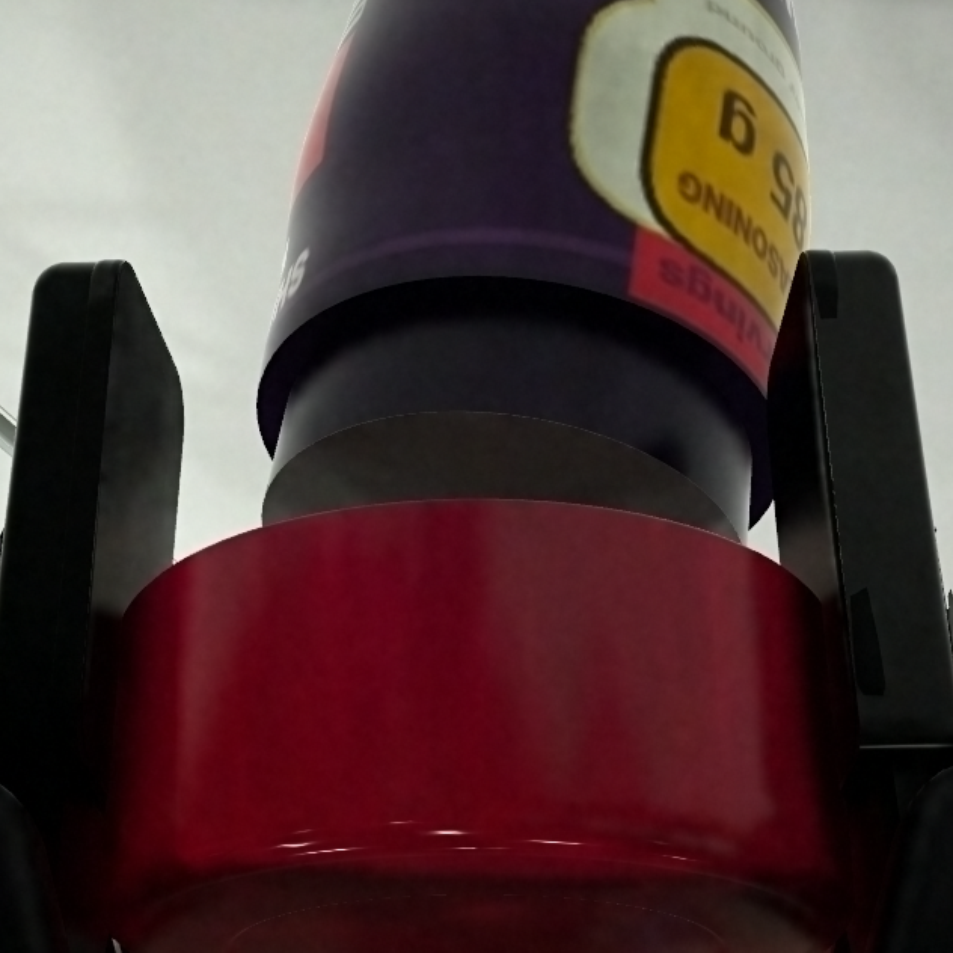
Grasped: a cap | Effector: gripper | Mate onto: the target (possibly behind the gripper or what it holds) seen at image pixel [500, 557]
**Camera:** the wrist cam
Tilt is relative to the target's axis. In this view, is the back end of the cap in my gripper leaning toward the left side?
No

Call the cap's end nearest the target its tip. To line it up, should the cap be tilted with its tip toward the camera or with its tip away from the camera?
Tilt it 6° with its tip away from the camera.

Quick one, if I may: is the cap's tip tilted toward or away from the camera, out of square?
Toward

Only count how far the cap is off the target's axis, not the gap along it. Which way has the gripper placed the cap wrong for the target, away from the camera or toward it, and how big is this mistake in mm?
Toward the camera, 17.4 mm.

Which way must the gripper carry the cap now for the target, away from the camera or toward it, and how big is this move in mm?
Away from the camera, 17.4 mm.

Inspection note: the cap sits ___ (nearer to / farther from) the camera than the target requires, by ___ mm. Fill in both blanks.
Nearer to, 17.4 mm
